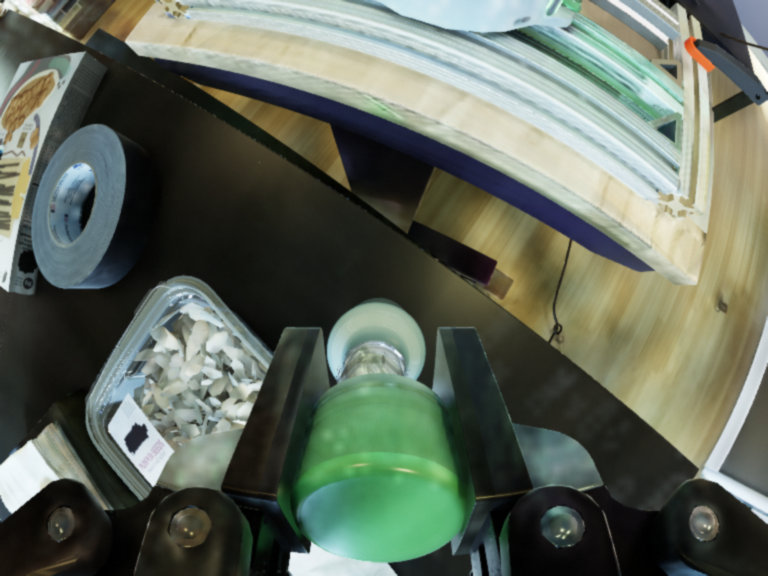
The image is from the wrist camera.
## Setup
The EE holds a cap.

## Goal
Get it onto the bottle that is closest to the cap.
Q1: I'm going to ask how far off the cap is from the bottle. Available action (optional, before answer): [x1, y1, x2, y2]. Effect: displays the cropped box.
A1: [170, 216, 530, 576]
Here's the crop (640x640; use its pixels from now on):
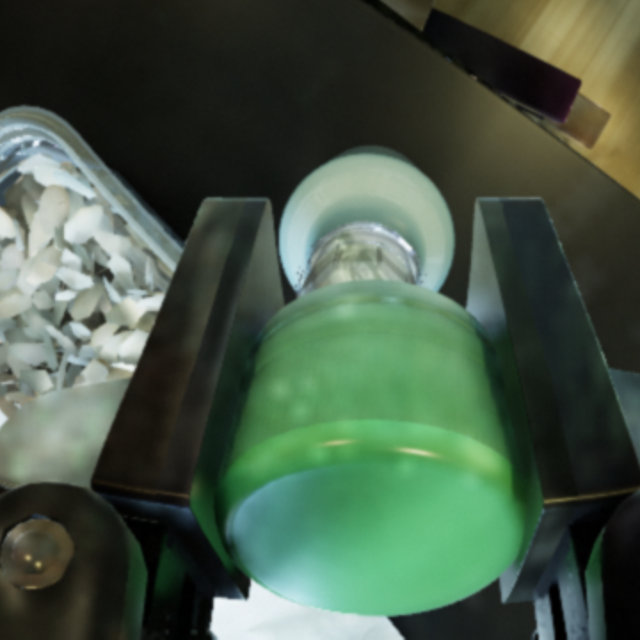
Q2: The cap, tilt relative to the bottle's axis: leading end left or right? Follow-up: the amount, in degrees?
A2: Left, 1°
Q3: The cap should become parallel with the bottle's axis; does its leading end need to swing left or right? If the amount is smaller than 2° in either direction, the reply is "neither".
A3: neither
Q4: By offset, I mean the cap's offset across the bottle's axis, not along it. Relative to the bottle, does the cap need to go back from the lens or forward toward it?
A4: Back from the lens, 4.9 mm.
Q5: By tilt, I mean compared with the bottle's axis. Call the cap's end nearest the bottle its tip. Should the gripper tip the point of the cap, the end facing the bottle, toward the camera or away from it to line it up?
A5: Away from it
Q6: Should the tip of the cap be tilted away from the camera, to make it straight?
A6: Yes
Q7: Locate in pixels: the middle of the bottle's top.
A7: (358, 319)
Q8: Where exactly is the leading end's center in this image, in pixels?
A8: (373, 386)
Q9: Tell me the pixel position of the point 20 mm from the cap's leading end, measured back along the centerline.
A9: (372, 545)
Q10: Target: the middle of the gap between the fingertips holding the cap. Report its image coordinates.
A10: (374, 267)
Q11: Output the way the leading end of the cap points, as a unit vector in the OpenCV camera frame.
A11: [0.00, -0.25, 0.97]
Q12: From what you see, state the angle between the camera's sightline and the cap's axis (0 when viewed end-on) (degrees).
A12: 39°
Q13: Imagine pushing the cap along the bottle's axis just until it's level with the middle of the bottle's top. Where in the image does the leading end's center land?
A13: (375, 291)
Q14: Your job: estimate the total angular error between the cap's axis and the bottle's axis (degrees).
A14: 15°
